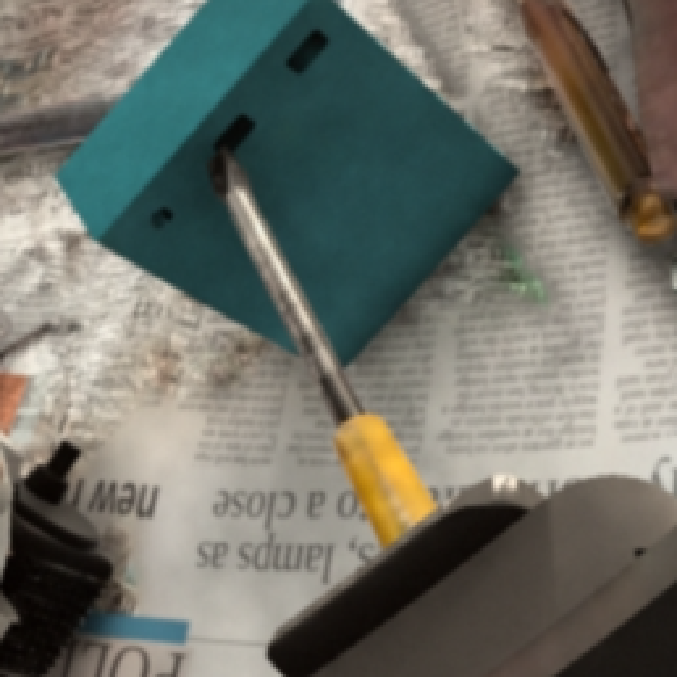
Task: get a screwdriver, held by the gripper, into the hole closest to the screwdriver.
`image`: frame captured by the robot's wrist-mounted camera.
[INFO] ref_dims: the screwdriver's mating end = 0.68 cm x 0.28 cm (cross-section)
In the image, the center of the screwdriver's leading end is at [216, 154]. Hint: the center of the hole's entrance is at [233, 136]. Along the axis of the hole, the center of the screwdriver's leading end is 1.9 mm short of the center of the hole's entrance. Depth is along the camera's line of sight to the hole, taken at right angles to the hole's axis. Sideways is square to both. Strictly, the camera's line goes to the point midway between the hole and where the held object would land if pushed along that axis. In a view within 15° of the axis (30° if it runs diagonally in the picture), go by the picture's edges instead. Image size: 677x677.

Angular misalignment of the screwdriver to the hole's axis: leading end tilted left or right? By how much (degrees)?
right, 7 degrees
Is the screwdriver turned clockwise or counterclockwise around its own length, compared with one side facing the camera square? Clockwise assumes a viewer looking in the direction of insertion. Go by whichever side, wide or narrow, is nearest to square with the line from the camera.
counterclockwise
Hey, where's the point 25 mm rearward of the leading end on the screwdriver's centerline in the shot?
[260, 234]
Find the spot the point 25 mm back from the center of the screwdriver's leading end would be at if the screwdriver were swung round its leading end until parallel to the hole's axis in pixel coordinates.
[276, 225]
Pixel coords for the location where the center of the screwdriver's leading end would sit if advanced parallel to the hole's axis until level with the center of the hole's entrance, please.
[212, 150]
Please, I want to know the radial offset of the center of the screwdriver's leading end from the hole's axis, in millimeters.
5.0 mm
